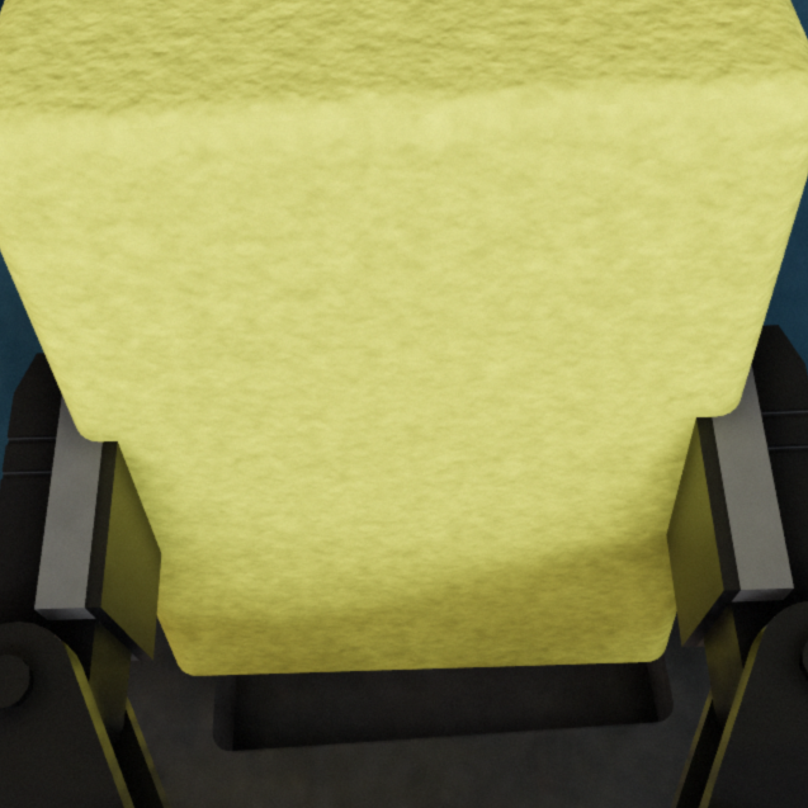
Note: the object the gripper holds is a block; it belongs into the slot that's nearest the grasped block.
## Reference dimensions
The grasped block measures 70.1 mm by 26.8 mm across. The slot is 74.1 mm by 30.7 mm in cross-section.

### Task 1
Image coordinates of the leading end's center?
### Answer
(417, 593)

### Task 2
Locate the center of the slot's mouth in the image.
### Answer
(435, 647)

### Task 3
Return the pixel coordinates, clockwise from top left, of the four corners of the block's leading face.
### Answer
(198, 528), (636, 512), (663, 666), (181, 681)

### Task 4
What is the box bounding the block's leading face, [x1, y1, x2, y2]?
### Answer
[181, 512, 663, 681]

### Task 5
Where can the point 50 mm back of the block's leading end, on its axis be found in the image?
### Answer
(405, 380)

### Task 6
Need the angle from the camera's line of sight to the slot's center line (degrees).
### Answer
26°

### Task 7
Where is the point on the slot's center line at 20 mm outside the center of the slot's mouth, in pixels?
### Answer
(429, 589)

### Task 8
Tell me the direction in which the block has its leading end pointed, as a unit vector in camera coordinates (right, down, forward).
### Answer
[0.06, 0.64, 0.77]

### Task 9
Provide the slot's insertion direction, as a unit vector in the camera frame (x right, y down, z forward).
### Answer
[0.09, 0.62, 0.78]

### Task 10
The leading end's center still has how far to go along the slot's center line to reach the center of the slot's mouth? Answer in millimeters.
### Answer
22.1 mm

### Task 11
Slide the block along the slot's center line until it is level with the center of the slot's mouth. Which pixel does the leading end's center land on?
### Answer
(425, 657)

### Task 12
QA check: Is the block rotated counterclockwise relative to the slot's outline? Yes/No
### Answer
No

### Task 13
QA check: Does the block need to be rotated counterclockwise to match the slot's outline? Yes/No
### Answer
Yes

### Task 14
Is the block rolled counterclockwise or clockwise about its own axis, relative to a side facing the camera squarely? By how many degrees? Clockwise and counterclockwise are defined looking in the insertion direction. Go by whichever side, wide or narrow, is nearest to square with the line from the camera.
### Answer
Clockwise, 1°

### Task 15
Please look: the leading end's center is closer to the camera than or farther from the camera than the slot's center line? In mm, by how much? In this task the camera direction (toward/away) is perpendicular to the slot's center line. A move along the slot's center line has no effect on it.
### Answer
Closer, 1.6 mm

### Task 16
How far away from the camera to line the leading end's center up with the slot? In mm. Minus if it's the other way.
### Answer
1.6

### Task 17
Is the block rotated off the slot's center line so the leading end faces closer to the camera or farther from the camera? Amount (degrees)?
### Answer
Closer, 1°

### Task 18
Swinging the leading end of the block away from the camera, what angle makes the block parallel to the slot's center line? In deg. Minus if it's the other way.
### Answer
1

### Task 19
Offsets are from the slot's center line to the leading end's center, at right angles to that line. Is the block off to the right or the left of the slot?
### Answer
It's off to the left.

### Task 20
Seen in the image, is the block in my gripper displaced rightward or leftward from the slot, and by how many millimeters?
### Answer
Leftward, 1.8 mm
